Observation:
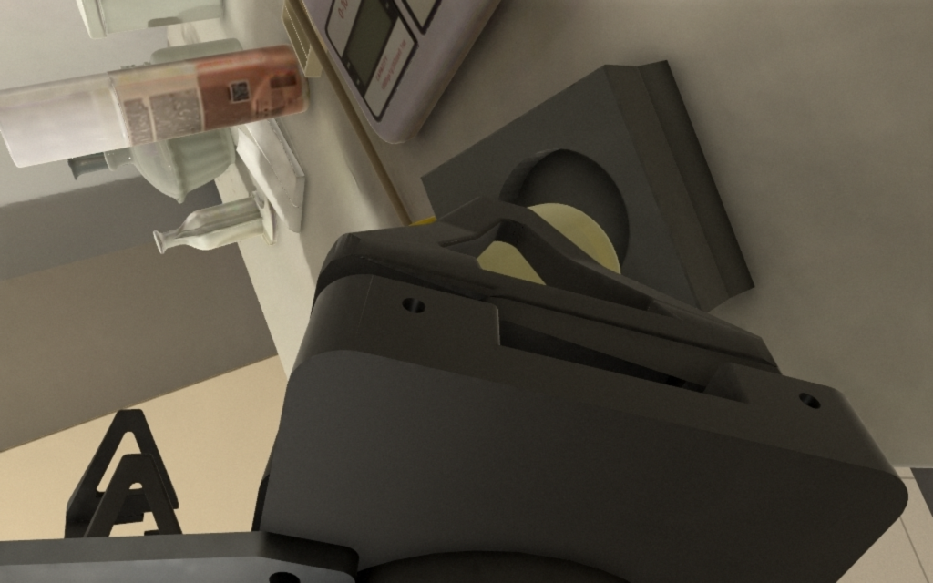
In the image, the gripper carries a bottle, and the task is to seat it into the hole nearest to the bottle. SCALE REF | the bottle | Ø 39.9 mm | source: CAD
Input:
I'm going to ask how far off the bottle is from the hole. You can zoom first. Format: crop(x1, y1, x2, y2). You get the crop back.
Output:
crop(370, 110, 730, 470)
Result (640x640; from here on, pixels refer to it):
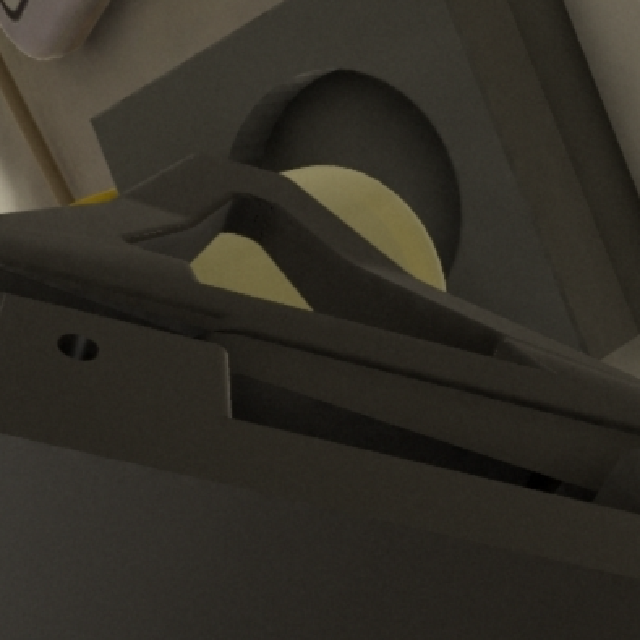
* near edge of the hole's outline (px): (453, 166)
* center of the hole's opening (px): (334, 208)

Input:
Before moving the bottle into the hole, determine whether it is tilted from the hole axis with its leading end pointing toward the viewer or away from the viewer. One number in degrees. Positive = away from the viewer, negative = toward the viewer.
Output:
-3.5

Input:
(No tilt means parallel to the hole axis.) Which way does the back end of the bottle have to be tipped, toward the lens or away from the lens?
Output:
Toward the lens
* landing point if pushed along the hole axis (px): (360, 282)

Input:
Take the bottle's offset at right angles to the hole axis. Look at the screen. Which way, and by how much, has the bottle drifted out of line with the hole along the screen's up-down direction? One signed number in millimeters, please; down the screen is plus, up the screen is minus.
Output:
+13 mm

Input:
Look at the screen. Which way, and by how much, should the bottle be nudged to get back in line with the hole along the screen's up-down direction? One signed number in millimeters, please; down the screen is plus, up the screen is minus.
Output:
-13 mm
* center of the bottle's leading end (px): (340, 289)
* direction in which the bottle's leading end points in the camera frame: [0.67, -0.23, 0.70]
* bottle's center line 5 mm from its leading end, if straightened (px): (323, 296)
